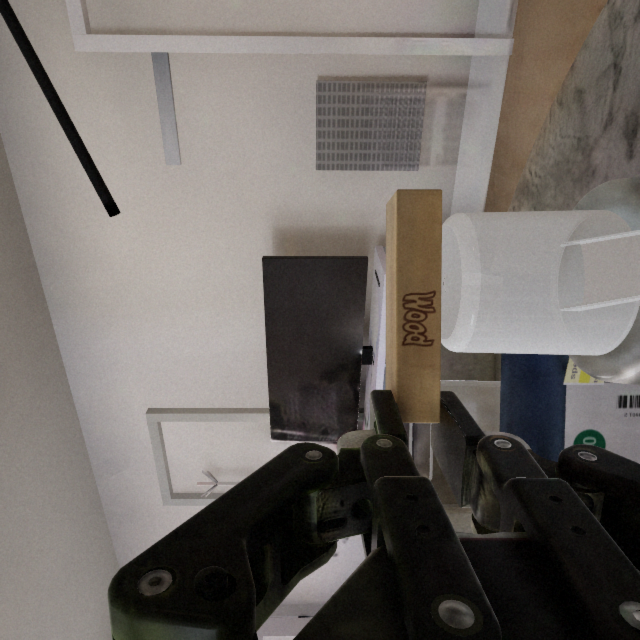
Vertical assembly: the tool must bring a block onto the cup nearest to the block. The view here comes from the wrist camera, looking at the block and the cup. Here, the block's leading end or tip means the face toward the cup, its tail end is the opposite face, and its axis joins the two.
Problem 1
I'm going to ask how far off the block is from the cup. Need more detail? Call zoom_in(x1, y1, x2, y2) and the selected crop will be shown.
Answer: zoom_in(180, 130, 550, 500)
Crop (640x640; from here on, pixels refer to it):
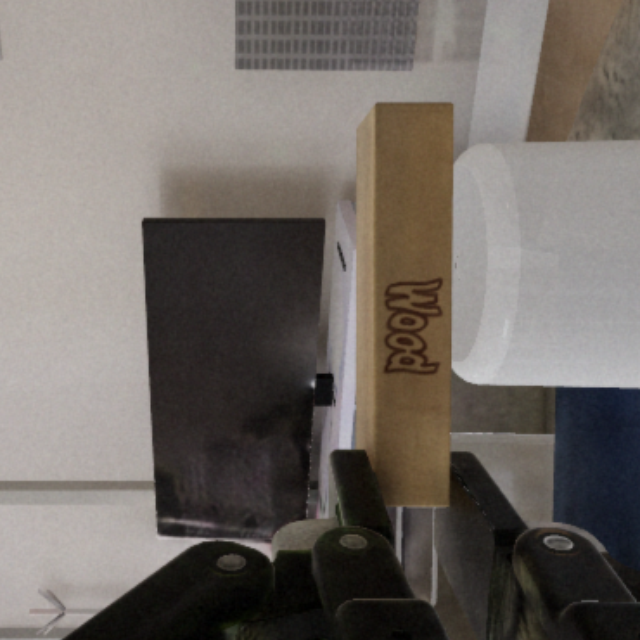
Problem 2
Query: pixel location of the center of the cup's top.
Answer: (457, 264)
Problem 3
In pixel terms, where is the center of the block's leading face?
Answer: (436, 305)
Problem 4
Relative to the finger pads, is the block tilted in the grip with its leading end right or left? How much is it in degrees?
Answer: 89° right
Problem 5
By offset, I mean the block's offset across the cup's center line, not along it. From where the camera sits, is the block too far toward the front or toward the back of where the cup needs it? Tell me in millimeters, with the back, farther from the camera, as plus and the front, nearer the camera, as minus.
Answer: +9.1 mm
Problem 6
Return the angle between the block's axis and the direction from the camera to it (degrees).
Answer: 77
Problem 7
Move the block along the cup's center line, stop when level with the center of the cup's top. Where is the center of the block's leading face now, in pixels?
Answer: (443, 305)
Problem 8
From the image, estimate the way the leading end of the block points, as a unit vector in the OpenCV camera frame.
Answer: [1.00, -0.01, 0.00]
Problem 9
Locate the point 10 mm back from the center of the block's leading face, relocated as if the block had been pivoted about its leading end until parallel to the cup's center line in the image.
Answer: (386, 305)
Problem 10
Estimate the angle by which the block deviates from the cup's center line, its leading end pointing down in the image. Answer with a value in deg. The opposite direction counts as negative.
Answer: 0
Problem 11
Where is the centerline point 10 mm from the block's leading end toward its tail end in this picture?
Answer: (386, 306)
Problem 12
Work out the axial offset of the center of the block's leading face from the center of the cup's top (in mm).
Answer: 1.4
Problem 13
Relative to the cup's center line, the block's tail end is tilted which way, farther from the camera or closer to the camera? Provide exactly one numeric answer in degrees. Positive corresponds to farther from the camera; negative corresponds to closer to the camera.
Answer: +1
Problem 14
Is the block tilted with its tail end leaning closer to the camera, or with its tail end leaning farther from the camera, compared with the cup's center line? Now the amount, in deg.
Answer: 1° farther
